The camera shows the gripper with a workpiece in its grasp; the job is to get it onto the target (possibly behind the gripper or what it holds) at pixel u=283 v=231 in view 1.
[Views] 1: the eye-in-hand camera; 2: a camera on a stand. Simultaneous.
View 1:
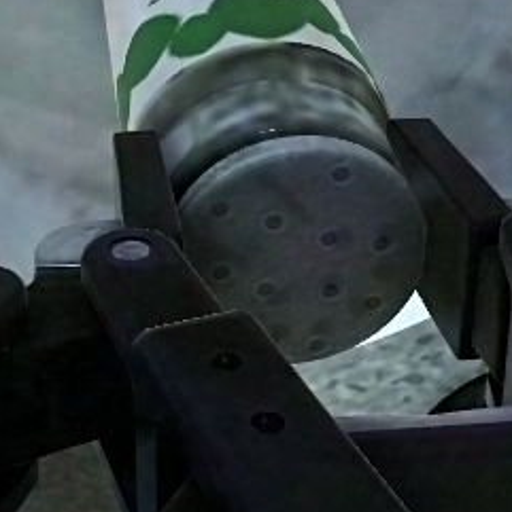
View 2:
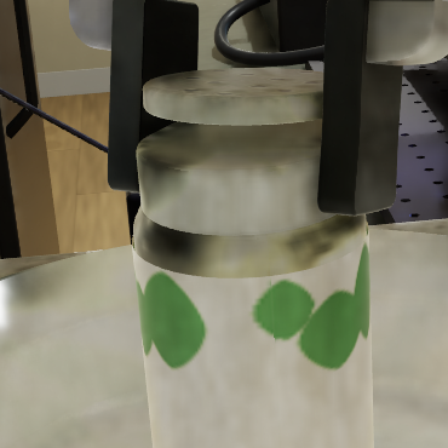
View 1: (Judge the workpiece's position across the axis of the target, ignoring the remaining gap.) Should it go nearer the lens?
No
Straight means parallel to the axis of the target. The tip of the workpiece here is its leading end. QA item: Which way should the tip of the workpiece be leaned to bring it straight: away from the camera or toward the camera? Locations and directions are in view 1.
The tip should be leaned 6° toward the camera.
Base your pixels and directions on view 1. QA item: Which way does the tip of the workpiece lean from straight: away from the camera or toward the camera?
The tip leans 6° away from the camera.
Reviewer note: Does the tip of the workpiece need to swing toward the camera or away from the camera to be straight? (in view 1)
The tip needs to swing 6° toward the camera.
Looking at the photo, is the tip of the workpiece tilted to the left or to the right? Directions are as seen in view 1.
To the left.
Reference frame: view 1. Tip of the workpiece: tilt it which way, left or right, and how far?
2° to the right
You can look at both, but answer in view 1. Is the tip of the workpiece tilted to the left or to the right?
The tip is tilted to the left.
